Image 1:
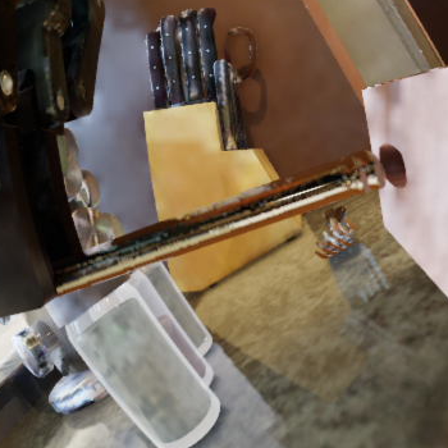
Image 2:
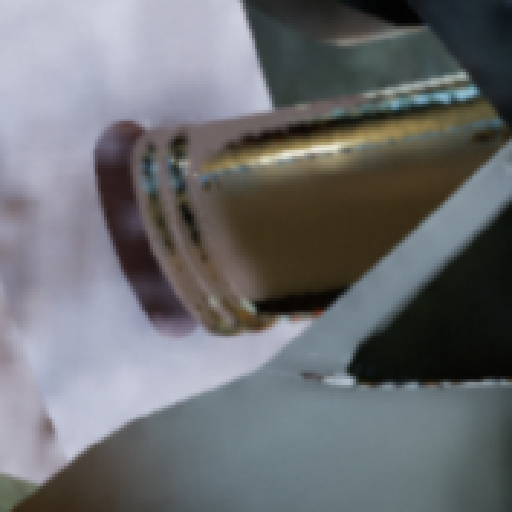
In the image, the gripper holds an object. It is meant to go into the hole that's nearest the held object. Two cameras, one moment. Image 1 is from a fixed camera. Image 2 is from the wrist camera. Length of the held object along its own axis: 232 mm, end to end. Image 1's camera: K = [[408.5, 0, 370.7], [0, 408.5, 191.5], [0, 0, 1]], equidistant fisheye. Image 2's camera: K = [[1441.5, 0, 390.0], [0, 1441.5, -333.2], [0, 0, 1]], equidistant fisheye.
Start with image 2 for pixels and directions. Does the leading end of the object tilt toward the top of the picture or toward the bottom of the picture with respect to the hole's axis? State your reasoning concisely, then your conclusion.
Leading end at [173, 236]
20 mm back along its center line: [334, 209]
If it were straight, that would be at [327, 242]
The difference has a component of 33.0 px toward the top of the picture
At about 11.54 px/mm, that's 33.0 / 11.54 = 2.9 mm
Its back end leans asin(2.9 / 20) = 8° that way, so its leading end points toward the bottom of the picture
=> Down
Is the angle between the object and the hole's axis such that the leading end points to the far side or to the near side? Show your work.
Leading end at [173, 236]
20 mm back along its center line: [334, 209]
If it were straight, that would be at [327, 242]
The difference has a component of 8.4 px to the far side
At about 8.18 px/mm, that's 8.4 / 8.18 = 1.0 mm
Its back end leans asin(1.0 / 20) = 3° that way, so its leading end points to the near side
=> Near side
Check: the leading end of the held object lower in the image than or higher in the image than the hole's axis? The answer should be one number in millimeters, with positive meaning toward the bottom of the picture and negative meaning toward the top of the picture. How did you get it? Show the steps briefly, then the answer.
Leading end at [173, 236], hole at [152, 231]
Gap along the axis ≈ 3.4 mm
Pushed straight in, it lands at [150, 235]
Its miss has a component of 4.0 px toward the bottom of the picture
Scale that way ≈ 10.21 px/mm
Offset = 4.0 / 10.21 = 0.4 mm
=> 0.4
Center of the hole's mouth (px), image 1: [391, 165]
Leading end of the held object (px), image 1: [375, 166]
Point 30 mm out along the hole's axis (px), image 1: [257, 192]
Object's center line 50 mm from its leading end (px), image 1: [159, 242]
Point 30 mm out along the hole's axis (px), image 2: [387, 238]
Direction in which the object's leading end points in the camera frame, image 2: [-0.78, 0.36, 0.52]
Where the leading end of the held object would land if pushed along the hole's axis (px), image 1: [390, 163]
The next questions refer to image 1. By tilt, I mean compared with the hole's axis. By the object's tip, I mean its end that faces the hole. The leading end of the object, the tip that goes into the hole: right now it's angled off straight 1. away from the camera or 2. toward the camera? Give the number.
1
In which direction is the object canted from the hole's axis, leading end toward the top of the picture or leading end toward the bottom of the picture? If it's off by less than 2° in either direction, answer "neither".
Up
